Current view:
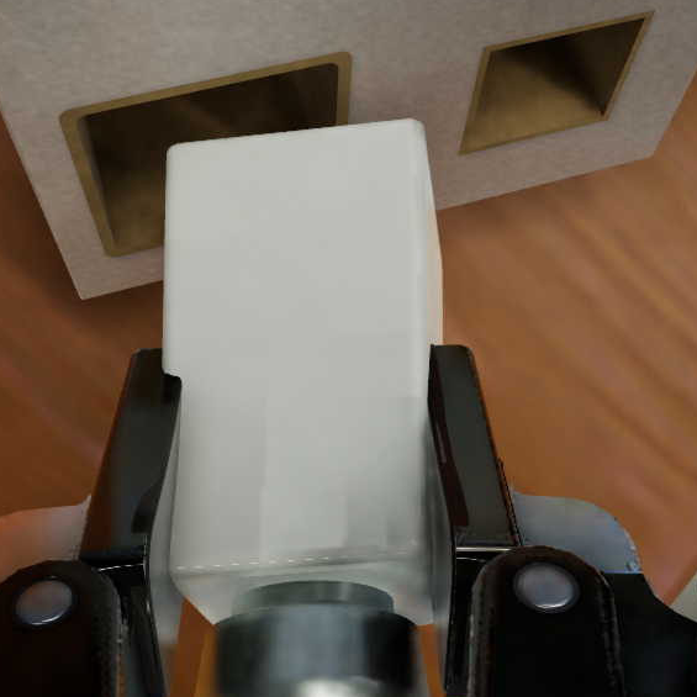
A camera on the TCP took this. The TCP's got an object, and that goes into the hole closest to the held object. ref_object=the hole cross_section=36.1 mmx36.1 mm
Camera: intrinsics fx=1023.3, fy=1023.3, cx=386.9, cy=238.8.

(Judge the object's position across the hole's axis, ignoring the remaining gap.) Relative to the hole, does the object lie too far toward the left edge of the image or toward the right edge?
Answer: It lies too far toward the right edge.
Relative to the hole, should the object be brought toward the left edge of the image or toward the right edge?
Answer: It should be brought toward the left edge.
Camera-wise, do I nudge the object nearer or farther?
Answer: nearer
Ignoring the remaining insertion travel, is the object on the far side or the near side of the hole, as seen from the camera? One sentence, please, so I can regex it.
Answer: It is on the far side.
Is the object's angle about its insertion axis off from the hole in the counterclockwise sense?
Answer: Yes.
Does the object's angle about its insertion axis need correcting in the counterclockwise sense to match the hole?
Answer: No.
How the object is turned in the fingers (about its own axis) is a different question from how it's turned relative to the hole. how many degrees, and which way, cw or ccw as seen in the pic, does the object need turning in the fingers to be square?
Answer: 9° cw
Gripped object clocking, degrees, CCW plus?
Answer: +9°
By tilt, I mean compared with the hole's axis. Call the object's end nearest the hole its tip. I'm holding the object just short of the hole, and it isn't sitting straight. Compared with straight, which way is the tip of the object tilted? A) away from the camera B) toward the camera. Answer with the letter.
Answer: A
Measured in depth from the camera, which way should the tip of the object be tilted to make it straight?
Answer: Toward the camera
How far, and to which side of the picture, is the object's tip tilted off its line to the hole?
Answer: 16° to the right
